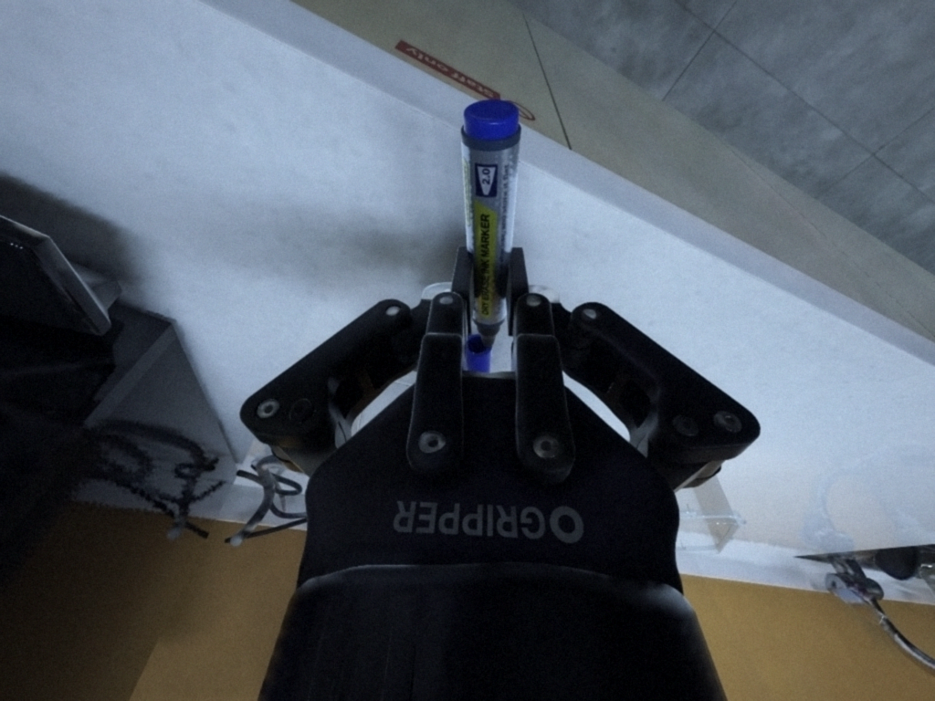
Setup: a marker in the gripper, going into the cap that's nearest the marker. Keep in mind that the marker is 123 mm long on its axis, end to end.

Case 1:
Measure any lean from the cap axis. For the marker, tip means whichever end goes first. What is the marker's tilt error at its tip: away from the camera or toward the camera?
The tip is off by 4° away from the camera.
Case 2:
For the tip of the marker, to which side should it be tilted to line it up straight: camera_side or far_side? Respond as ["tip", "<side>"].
["tip", "camera_side"]
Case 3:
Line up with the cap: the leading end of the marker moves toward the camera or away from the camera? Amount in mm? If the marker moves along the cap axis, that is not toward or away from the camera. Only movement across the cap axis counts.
Away, 7.8 mm
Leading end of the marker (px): (488, 348)
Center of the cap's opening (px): (477, 344)
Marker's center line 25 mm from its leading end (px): (488, 322)
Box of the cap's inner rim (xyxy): [466, 336, 488, 353]
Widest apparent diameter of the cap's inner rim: 22 px
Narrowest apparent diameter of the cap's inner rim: 17 px
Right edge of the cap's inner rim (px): (488, 344)
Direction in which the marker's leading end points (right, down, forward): [0.04, 0.57, 0.82]
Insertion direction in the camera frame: [0.04, 0.62, 0.78]
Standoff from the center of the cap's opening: 5.9 mm
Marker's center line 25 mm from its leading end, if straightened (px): (488, 319)
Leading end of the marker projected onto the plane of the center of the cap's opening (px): (488, 354)
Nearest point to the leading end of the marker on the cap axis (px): (477, 338)
